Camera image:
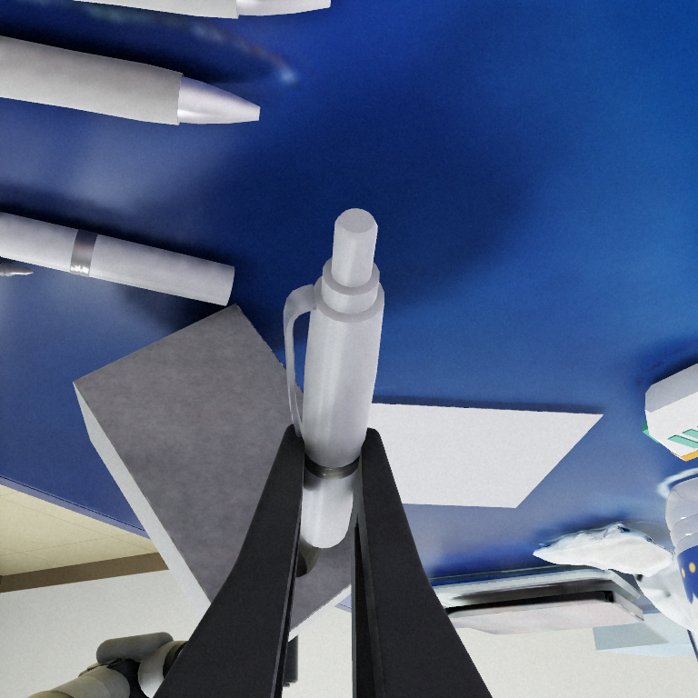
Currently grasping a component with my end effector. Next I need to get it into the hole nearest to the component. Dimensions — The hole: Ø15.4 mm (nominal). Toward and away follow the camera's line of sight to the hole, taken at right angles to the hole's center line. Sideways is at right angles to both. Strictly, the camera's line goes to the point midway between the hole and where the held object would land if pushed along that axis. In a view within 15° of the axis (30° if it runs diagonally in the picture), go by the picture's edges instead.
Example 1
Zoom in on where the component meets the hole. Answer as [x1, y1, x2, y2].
[200, 420, 390, 610]
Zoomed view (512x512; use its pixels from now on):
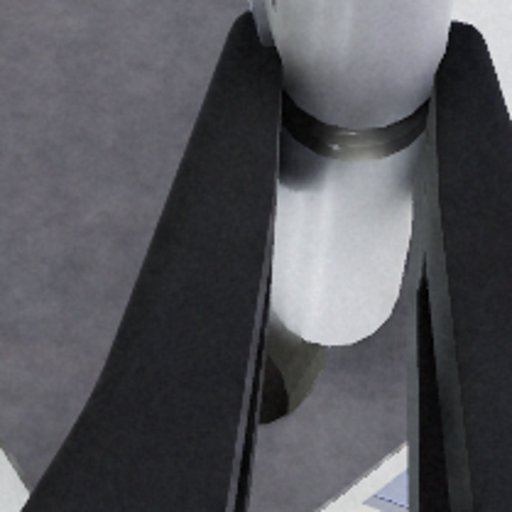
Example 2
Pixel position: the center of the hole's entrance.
(246, 343)
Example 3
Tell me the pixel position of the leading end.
(333, 281)
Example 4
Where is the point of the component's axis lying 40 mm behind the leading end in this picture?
(353, 63)
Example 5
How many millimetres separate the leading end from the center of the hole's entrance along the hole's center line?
21 mm
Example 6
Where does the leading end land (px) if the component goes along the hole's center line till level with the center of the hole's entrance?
(296, 344)
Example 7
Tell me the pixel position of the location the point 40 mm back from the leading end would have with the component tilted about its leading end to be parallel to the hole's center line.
(431, 108)
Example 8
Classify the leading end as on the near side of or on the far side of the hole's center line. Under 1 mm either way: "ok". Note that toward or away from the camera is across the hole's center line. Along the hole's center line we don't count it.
Far side
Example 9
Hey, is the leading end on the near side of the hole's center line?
No
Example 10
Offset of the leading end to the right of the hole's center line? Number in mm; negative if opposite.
4
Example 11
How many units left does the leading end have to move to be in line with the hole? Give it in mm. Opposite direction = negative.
4
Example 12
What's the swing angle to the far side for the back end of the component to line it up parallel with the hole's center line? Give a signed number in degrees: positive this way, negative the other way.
-1
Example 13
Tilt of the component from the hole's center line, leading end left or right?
Right
